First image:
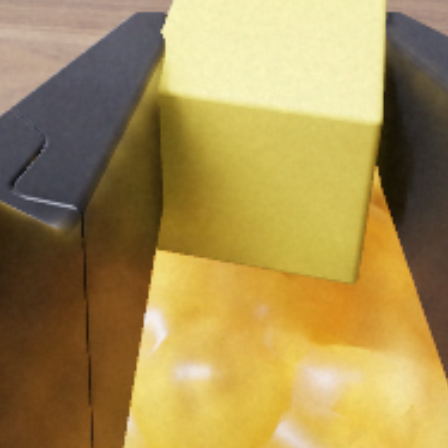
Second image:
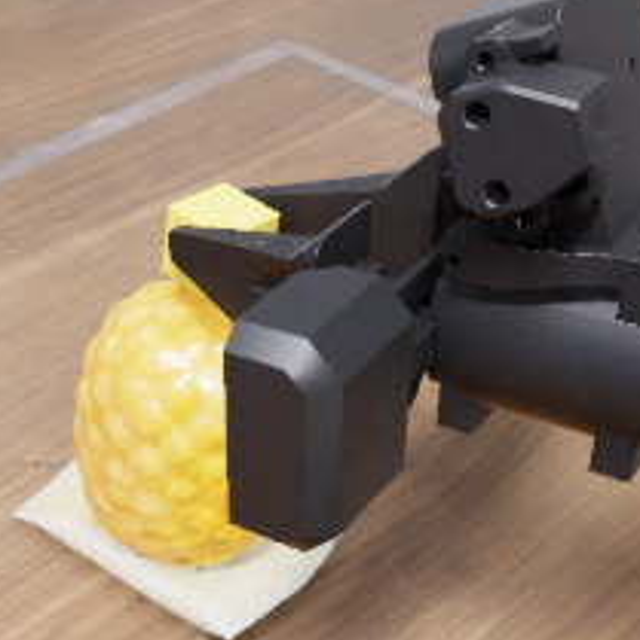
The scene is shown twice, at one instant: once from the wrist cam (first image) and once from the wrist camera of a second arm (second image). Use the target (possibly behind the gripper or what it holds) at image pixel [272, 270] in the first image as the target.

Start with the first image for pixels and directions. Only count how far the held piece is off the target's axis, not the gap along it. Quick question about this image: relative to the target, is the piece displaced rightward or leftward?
It's displaced leftward.

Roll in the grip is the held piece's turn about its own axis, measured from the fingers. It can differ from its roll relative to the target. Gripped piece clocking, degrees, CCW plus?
-12°

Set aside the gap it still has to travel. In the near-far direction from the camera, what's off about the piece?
It's too far from the camera.

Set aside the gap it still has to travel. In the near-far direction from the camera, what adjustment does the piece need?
Move it nearer the camera.
